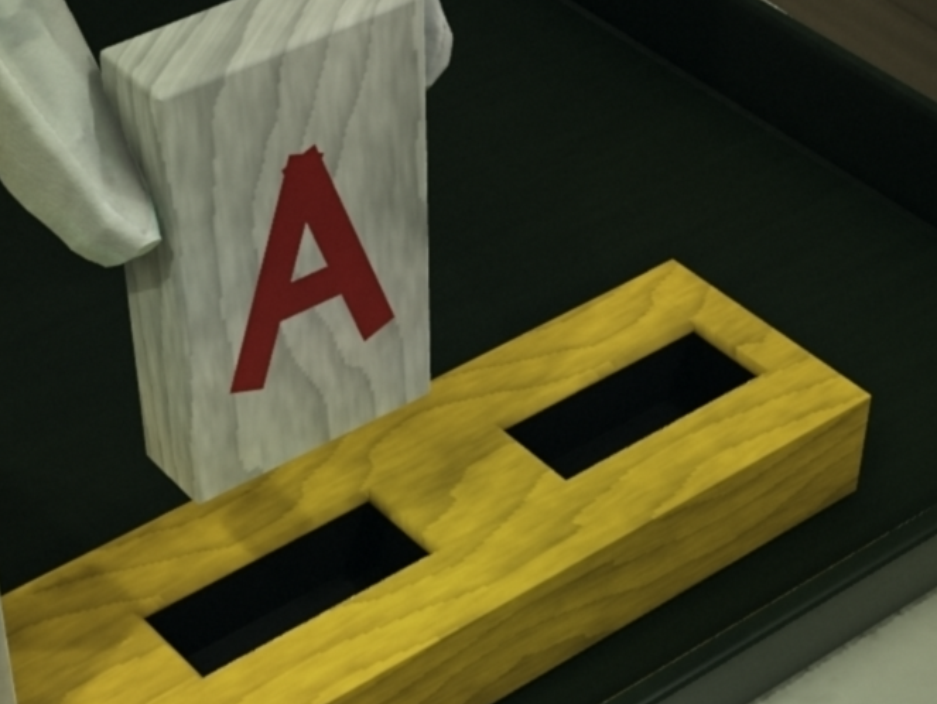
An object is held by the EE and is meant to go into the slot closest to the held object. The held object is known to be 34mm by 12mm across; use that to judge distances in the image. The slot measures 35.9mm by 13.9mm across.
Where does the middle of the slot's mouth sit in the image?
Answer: (288, 579)
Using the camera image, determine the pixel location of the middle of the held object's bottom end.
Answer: (290, 425)
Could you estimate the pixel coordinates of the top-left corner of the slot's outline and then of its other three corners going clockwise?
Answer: (136, 610), (368, 490), (436, 548), (201, 676)
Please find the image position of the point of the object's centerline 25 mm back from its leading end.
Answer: (279, 257)
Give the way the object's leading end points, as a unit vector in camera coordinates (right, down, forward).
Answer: [0.02, 0.74, 0.67]
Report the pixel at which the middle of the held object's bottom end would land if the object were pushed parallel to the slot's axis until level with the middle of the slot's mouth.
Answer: (296, 564)
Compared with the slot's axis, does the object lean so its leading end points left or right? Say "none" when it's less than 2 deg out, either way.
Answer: none
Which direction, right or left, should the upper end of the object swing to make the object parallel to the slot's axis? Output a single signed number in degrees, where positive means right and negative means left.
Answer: 1.0
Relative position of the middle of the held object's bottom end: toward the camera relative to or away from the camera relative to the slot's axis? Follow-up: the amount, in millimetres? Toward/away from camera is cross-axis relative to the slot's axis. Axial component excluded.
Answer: 2.7 mm away
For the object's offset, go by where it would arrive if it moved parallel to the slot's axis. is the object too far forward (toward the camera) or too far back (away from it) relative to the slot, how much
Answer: too far back, 2.7 mm
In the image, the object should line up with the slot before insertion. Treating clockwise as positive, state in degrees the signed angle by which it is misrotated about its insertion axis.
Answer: +1.9°
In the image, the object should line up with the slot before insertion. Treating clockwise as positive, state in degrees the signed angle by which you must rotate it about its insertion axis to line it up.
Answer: -1.9°
